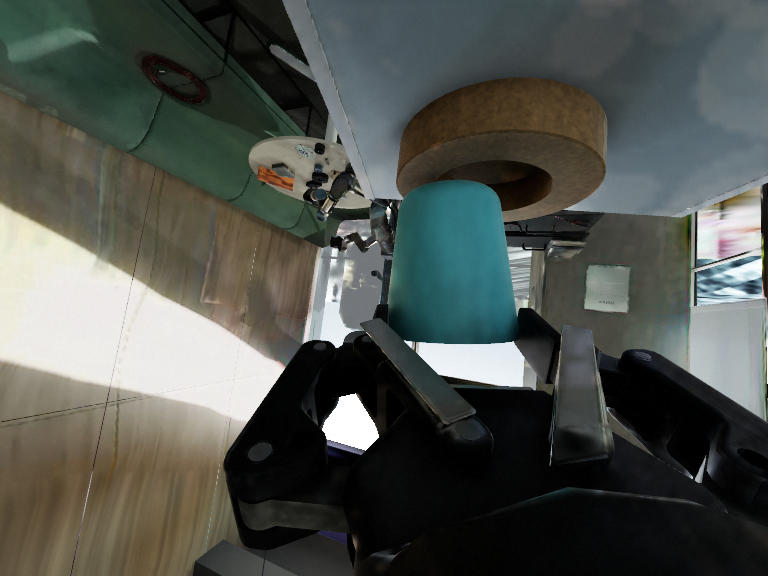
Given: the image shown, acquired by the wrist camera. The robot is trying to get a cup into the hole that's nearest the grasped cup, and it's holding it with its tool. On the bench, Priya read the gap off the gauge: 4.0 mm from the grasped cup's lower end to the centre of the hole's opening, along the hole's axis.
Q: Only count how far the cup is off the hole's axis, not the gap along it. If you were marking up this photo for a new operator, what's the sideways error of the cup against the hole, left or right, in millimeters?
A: Left, 23.7 mm
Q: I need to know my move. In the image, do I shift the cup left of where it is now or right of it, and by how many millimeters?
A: Right of it, 23.7 mm
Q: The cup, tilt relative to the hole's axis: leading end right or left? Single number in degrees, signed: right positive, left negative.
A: -5
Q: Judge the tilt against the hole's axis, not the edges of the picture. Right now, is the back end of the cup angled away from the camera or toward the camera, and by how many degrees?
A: Away from the camera, 5 degrees
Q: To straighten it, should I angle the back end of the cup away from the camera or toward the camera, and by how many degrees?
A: Toward the camera, 5 degrees
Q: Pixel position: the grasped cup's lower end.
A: (447,193)
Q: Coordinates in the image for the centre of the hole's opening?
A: (488,191)
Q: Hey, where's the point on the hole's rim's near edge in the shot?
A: (496,160)
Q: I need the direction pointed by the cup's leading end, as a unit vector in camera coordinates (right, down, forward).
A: [0.00, -1.00, 0.05]
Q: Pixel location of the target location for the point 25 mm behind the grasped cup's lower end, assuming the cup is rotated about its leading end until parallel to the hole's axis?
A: (443,234)
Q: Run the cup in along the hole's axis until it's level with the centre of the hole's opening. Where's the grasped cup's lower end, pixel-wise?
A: (448,187)
